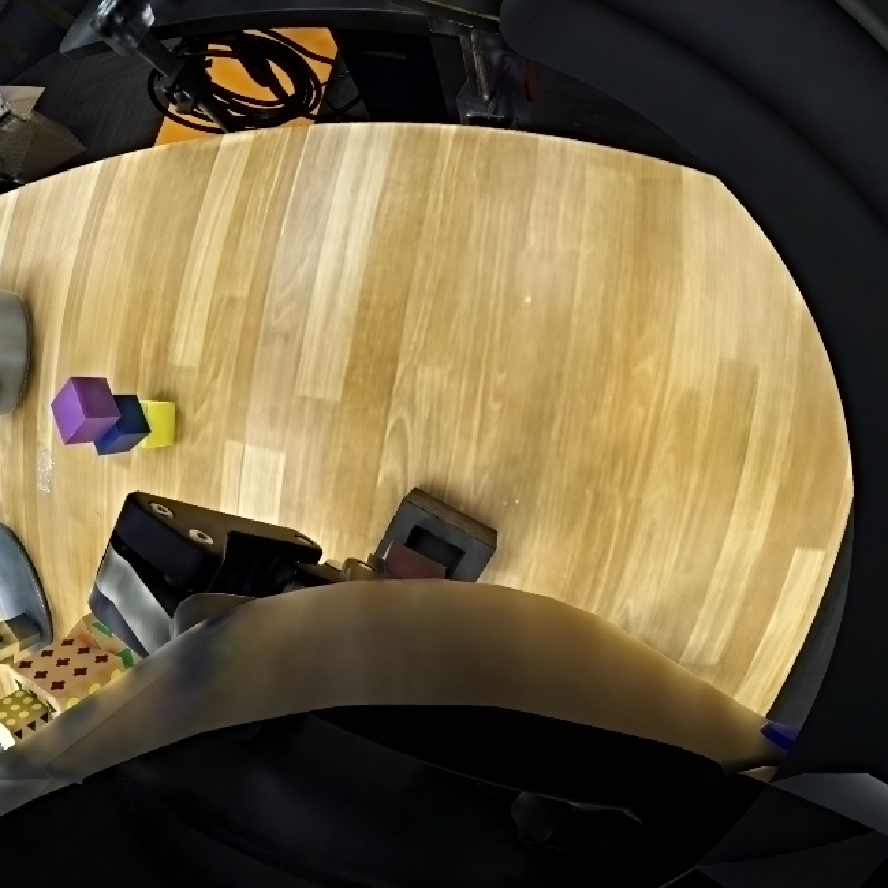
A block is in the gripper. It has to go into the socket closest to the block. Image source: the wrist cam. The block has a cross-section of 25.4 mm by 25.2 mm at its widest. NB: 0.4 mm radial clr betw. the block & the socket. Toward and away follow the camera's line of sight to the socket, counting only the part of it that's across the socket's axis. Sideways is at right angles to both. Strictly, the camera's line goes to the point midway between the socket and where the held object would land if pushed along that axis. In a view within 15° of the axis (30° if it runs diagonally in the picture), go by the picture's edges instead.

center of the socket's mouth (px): [427, 561]
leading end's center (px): [406, 575]
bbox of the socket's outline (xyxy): [389, 523, 466, 597]
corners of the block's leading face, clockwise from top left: [393, 539], [446, 567], [418, 608], [367, 582]
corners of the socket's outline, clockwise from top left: [414, 523], [466, 551], [438, 597], [389, 569]
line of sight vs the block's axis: 31°
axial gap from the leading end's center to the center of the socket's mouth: 12.5 mm
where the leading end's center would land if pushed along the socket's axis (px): [412, 565]

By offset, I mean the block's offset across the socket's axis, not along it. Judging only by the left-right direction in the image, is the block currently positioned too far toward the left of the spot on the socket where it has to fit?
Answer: Yes

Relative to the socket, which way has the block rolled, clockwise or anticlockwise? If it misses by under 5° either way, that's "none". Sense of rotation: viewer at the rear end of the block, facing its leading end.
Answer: none

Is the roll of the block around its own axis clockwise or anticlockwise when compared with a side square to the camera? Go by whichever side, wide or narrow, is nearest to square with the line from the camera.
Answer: clockwise

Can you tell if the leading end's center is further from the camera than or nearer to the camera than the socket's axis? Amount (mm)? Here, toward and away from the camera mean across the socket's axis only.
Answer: further, 5.1 mm

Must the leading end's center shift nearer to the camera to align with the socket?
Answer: yes

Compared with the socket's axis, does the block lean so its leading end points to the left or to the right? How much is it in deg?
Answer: left, 7°
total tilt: 8°
